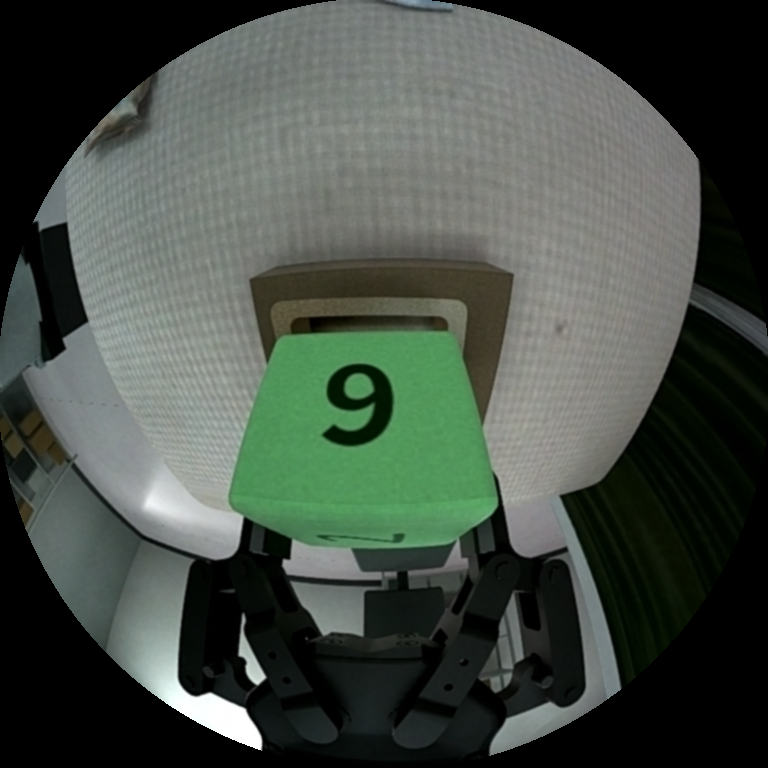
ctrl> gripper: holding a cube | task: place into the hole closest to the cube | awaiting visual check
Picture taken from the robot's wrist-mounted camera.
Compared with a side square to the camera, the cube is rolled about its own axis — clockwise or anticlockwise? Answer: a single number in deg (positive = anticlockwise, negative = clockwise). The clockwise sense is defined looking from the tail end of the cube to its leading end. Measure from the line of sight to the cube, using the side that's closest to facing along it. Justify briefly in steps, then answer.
Across its leading end, its midline runs from (299, 388) to (445, 383)
Square to the camera, that would run from (298, 384) to (444, 387)
So it's rolled about 5° anticlockwise
Answer: +5
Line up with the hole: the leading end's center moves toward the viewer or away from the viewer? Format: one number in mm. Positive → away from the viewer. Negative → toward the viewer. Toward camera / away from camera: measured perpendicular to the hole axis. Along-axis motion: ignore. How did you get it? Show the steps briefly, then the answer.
Leading end at (371, 386), hole at (372, 382)
Gap along the axis ≈ 12.0 mm
Pushed straight in, it lands at (371, 373)
Its miss has a component of 8.8 px toward the viewer
Scale that way ≈ 1.61 px/mm
Offset = 8.8 / 1.61 = 5.5 mm
Answer: +5.5
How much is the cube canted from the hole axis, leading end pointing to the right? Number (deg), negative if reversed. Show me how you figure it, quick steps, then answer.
Leading end at (371, 386)
50 mm back along its center line: (370, 486)
If it were straight, that would be at (368, 468)
The difference has a component of 1.6 px to the right
At about 2.79 px/mm, that's 1.6 / 2.79 = 0.6 mm
Its tail end leans asin(0.6 / 50) = 1° that way, so its leading end points to the left
Answer: -1
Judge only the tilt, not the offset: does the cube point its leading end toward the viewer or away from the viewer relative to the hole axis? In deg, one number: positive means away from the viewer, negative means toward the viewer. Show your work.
Leading end at (371, 386)
50 mm back along its center line: (370, 486)
If it were straight, that would be at (368, 468)
The difference has a component of 22.0 px away from the viewer
At about 1.62 px/mm, that's 22.0 / 1.62 = 13.6 mm
Its tail end leans asin(13.6 / 50) = 16° that way, so its leading end points toward the viewer
Answer: -16
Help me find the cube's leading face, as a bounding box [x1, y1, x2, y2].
[278, 326, 457, 425]
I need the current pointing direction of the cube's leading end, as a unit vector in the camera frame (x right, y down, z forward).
[-0.02, -0.76, 0.65]
